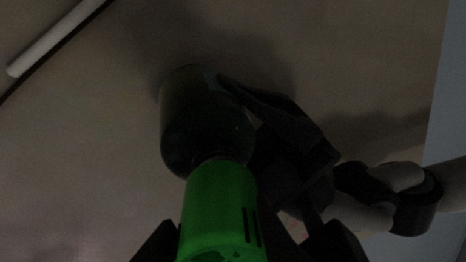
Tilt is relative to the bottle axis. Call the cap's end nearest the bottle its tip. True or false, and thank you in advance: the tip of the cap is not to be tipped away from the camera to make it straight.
True
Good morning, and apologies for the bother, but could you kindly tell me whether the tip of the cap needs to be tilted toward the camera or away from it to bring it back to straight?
Toward
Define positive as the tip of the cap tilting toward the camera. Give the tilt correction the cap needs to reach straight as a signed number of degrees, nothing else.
6
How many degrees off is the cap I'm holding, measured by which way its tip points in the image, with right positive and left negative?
10°
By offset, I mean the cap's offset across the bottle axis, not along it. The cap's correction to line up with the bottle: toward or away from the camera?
Toward
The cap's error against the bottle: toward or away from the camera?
Away
